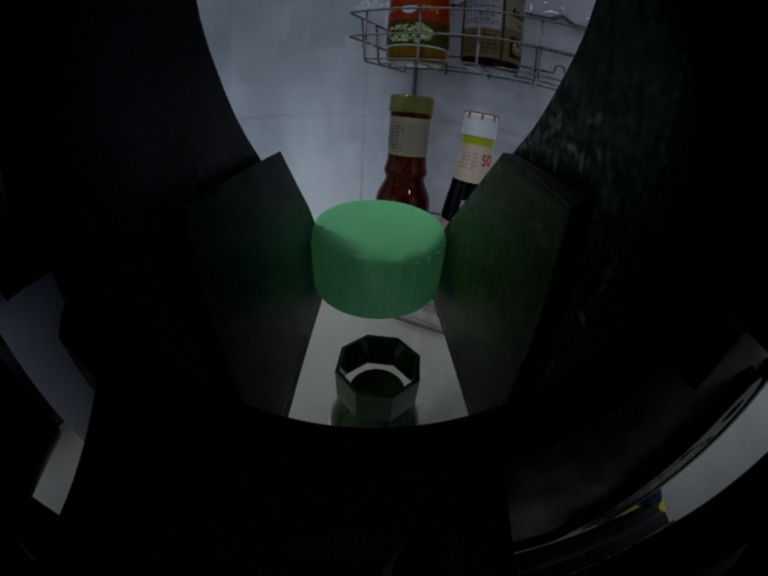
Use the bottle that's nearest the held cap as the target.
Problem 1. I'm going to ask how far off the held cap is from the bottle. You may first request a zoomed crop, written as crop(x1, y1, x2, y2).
crop(300, 150, 630, 480)
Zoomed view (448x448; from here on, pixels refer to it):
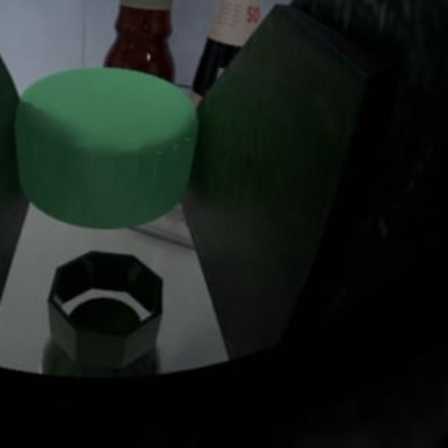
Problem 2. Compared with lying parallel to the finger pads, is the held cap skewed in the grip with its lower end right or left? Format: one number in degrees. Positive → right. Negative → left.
-0.5
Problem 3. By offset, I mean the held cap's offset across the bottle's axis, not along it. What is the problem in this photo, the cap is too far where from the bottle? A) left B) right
A
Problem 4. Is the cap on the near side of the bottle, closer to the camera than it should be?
No
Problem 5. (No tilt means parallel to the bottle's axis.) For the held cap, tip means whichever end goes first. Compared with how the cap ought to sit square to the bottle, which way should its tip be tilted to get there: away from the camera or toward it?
Toward it
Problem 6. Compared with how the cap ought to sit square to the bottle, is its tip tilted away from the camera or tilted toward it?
Away from the camera
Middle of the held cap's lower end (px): (103, 172)
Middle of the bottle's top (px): (107, 289)
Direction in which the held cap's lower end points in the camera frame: [-0.06, 0.79, 0.61]
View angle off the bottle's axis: 42.5°
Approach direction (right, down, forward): [-0.06, 0.83, 0.55]
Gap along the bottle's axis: 33.3 mm
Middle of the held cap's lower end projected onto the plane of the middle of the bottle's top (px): (97, 279)
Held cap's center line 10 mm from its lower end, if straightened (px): (105, 131)
